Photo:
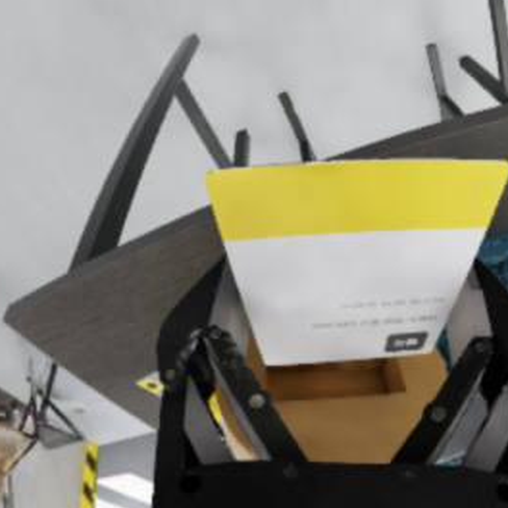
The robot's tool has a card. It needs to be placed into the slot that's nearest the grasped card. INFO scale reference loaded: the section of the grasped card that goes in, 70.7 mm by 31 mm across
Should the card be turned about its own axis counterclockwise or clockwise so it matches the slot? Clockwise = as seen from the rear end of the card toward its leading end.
Counterclockwise
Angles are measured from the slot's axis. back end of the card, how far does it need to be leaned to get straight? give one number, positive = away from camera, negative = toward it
+12°
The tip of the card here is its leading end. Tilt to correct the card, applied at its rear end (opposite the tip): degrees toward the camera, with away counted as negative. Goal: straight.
-12°
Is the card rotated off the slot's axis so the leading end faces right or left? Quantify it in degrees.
Right, 5°
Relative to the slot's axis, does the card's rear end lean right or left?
Left
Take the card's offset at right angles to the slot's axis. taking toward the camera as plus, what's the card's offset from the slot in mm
+4.2 mm
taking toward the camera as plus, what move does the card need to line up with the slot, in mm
-4.2 mm
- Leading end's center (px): (345, 328)
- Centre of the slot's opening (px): (334, 371)
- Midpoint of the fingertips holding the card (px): (350, 257)
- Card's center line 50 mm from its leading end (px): (349, 259)
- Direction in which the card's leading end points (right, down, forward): [-0.02, 0.51, 0.86]
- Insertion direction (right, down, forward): [-0.14, 0.65, 0.75]
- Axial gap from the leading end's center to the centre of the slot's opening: 41.5 mm
